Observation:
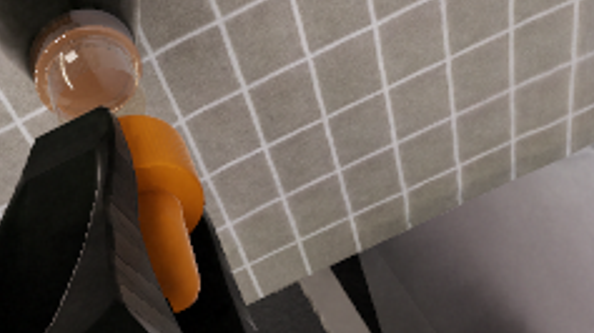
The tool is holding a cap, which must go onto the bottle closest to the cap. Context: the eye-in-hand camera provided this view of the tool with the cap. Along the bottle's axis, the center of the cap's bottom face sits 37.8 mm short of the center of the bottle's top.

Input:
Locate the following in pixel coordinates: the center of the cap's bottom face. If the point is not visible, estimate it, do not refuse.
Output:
(124, 166)
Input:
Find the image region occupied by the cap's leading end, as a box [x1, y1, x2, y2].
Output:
[61, 113, 185, 214]
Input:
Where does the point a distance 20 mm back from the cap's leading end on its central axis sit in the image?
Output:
(146, 220)
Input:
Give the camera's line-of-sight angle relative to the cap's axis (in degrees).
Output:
41
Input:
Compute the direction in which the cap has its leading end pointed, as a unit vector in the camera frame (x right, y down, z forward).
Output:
[-0.24, -0.62, 0.75]
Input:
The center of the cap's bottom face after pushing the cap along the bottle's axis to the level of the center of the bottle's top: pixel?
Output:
(94, 85)
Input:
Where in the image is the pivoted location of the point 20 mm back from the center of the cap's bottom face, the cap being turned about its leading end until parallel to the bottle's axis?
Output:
(145, 220)
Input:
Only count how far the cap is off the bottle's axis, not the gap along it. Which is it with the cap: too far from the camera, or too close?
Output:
Too far from the camera, 1.8 mm.
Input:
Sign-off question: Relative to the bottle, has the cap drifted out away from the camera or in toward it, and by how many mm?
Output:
Out away from the camera, 1.8 mm
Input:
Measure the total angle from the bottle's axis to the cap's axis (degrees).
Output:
1
